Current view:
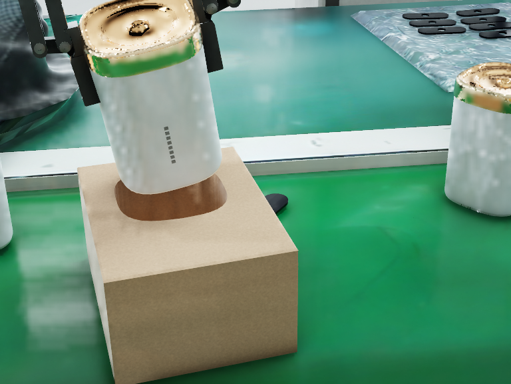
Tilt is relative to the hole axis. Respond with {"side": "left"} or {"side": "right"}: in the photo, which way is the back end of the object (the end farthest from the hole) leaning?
{"side": "left"}
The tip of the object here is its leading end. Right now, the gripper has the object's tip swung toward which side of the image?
Right
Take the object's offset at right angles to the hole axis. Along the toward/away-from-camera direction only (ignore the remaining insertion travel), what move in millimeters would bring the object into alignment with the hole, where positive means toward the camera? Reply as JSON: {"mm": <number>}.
{"mm": 4.8}
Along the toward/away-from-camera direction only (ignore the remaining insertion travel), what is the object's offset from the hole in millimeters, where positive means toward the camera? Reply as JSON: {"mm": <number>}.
{"mm": -4.8}
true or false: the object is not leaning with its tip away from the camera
false
